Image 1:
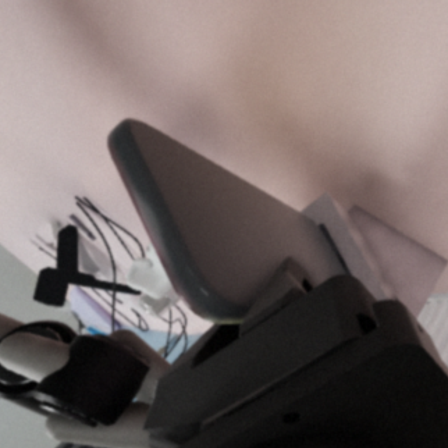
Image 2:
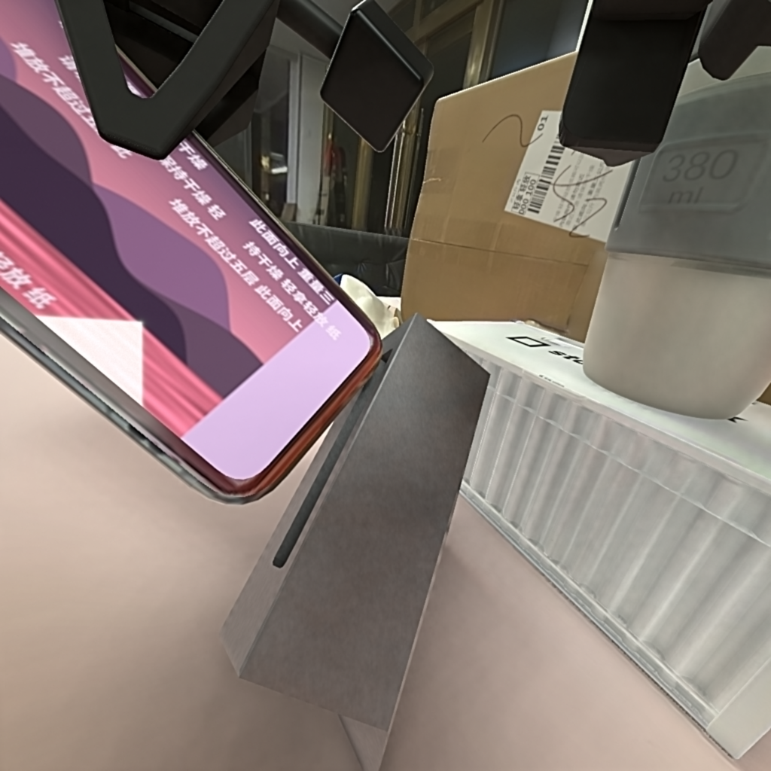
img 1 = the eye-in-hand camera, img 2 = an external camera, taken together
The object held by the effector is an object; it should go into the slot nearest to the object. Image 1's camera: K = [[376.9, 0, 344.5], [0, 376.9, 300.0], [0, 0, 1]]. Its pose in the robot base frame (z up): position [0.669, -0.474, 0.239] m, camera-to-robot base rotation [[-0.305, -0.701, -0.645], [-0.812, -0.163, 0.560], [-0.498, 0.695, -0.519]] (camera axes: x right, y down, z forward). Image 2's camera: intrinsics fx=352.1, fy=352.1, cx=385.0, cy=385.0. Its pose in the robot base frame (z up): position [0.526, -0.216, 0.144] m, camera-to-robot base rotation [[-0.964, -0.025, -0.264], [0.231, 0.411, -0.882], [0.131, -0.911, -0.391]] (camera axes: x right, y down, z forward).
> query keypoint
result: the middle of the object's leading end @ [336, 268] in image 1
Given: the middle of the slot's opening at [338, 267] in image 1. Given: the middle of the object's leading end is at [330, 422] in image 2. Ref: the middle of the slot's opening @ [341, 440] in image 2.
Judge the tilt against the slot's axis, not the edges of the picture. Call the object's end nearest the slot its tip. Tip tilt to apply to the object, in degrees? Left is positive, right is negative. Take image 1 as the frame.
-4°
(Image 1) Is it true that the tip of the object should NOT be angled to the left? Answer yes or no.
yes
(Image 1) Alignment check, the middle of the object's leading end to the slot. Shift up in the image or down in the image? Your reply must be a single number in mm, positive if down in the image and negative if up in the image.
-3
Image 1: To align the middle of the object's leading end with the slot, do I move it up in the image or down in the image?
up
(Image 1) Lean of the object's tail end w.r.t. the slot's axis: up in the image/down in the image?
down
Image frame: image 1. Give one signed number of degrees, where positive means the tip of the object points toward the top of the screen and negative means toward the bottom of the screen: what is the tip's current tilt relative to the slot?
10
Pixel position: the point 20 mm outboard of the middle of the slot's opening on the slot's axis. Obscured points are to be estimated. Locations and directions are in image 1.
[326, 259]
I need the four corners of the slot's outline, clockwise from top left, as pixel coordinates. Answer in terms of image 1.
[311, 230], [323, 222], [369, 307], [356, 316]
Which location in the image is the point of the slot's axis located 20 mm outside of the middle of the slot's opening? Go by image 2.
[288, 406]
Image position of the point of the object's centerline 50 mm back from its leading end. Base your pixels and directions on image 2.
[208, 305]
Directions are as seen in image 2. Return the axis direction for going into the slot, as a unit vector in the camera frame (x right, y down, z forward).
[0.77, 0.57, 0.29]
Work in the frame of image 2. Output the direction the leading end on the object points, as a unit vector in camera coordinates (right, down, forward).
[0.68, 0.70, 0.20]
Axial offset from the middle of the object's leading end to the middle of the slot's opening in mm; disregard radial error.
6 mm
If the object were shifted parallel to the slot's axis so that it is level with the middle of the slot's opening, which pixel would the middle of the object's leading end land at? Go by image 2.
[345, 432]
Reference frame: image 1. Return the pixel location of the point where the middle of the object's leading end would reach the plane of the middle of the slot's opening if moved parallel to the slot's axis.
[339, 270]
